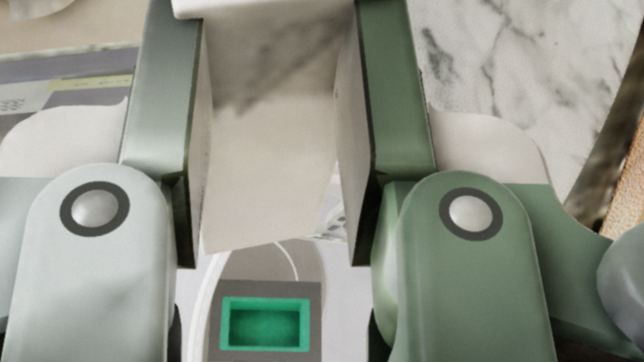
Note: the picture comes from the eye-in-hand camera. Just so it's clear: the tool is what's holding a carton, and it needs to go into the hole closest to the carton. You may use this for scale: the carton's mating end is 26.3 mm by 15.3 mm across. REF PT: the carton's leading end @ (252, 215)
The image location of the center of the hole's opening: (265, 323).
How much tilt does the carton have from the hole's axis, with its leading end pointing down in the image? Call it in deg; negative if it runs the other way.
-2
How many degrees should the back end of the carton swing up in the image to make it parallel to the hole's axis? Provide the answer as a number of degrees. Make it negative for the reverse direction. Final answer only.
2
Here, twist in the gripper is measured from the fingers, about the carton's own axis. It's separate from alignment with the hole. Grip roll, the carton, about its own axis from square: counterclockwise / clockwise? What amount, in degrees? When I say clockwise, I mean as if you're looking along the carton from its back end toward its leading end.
13° counterclockwise
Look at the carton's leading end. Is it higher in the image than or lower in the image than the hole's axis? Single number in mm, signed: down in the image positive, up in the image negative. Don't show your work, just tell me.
0
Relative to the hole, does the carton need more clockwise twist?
Yes.
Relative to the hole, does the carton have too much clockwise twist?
No.
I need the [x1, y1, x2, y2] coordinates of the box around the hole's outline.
[227, 301, 302, 347]
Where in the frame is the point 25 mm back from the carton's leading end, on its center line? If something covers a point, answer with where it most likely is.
(255, 174)
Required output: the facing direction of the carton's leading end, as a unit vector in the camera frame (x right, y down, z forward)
[-0.11, 0.44, 0.89]
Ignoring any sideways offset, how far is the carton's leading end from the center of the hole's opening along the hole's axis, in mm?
Unclear when looking along the axis: roughly 90 to 119 mm. A look from the side would help.
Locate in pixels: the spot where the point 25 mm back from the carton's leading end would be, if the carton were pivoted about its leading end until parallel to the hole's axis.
(255, 171)
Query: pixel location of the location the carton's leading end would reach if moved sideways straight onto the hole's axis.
(284, 215)
